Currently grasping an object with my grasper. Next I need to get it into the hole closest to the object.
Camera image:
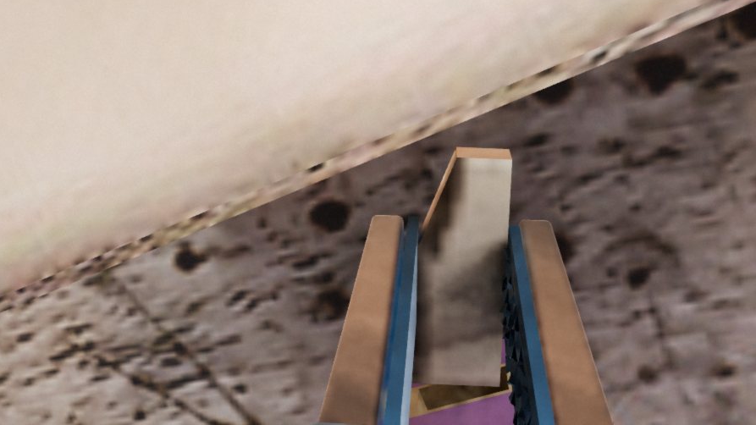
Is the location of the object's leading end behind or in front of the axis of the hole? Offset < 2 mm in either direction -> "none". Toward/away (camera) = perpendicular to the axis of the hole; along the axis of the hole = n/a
none
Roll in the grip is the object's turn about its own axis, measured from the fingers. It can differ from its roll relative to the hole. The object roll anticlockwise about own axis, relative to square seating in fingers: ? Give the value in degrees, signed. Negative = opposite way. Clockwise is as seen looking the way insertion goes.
0.7
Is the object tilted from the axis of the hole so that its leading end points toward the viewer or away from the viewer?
away
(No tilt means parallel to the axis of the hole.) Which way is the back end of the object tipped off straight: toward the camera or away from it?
The back end is tipped toward the camera.
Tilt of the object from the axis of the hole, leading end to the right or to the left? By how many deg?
left, 19.9°
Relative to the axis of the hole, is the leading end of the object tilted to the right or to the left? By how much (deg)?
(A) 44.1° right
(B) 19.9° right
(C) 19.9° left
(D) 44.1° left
C
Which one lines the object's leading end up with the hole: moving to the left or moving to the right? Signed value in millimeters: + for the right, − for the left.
0.3
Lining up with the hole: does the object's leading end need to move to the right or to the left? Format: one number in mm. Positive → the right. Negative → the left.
0.3
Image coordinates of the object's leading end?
[455, 376]
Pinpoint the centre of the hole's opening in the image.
[462, 389]
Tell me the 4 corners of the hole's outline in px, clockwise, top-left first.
[418, 389], [505, 365], [508, 389], [417, 413]
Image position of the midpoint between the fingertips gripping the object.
[459, 261]
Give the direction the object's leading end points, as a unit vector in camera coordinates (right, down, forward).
[0.00, 0.93, 0.37]
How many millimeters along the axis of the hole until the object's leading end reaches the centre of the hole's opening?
3.5 mm
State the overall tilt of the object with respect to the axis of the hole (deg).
20.4°
